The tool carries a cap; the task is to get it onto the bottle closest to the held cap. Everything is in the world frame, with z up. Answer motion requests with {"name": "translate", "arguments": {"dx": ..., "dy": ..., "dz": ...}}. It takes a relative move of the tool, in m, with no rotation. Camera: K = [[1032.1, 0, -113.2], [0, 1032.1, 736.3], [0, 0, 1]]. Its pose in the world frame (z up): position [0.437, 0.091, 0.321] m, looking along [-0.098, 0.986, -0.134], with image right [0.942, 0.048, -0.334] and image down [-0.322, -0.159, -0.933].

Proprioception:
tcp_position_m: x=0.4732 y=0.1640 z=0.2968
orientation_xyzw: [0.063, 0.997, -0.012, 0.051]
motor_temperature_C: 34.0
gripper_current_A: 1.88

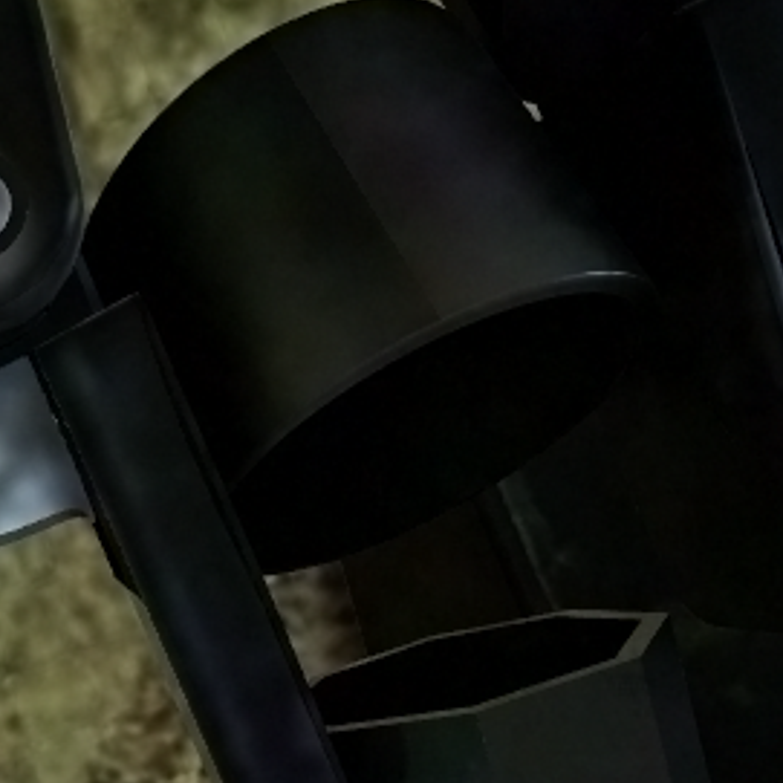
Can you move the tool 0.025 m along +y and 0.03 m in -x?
{"name": "translate", "arguments": {"dx": -0.0300, "dy": 0.0250, "dz": 0.0000}}

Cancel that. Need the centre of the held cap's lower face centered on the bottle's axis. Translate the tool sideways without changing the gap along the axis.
{"name": "translate", "arguments": {"dx": -0.0016, "dy": -0.0006, "dz": 0.0000}}
